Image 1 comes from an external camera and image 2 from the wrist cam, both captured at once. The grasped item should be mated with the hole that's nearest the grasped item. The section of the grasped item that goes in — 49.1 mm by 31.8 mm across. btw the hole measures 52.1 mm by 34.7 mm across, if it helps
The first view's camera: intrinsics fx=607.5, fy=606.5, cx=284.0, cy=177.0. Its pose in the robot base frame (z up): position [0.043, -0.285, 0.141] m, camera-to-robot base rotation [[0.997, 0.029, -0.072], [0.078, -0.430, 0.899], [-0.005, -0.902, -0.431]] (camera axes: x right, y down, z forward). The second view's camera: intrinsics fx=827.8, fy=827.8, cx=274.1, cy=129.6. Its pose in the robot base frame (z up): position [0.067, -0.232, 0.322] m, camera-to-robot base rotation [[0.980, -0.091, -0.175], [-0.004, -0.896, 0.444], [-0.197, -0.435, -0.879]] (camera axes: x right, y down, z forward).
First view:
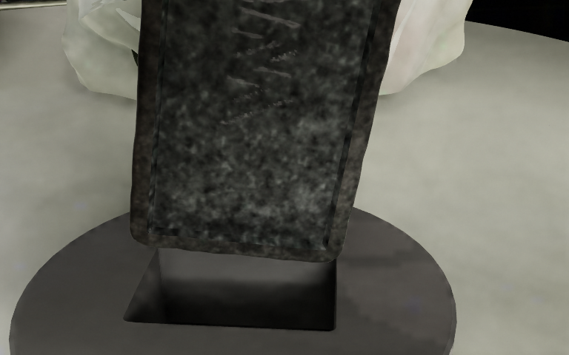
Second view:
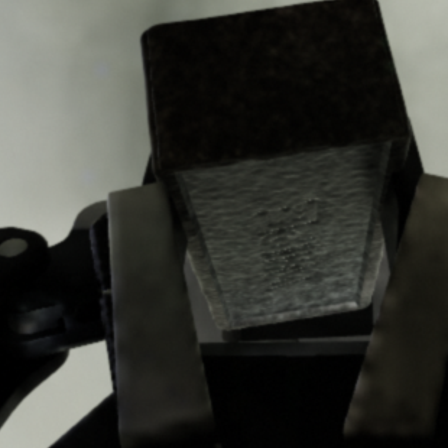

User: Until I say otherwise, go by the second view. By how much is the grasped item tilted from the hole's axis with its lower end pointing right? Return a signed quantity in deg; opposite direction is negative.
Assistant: -9

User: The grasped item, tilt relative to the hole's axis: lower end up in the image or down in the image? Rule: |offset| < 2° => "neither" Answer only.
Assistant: neither

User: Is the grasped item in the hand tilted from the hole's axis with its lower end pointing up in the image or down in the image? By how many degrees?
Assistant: down, 1°

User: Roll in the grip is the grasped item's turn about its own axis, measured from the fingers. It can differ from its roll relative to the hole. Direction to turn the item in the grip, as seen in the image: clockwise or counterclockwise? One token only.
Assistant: clockwise

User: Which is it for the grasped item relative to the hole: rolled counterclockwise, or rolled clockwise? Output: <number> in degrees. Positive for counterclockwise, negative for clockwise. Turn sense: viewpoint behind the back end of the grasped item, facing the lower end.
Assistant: 8

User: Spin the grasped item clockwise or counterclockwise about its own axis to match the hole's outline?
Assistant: clockwise
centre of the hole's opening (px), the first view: (237,284)
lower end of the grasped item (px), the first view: (236,223)
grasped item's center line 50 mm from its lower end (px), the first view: (264,24)
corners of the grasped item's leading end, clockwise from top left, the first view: (152,185), (318,202), (334,267), (134,249)
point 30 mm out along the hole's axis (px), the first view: (233,181)
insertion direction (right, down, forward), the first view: [0.00, 0.90, 0.43]
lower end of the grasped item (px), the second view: (287,273)
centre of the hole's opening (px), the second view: (295,288)
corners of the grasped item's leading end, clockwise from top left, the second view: (212,238), (347,217), (366,309), (223,332)
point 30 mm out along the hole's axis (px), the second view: (279,262)
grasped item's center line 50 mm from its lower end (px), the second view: (282,217)
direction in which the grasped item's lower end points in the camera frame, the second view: [0.04, 0.45, 0.89]
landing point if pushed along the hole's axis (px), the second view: (297,288)
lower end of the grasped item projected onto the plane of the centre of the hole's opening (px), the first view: (239,284)

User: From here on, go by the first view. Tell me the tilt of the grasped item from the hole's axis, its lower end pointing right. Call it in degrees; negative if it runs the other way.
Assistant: -9

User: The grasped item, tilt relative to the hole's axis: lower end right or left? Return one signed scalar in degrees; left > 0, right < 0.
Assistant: 9
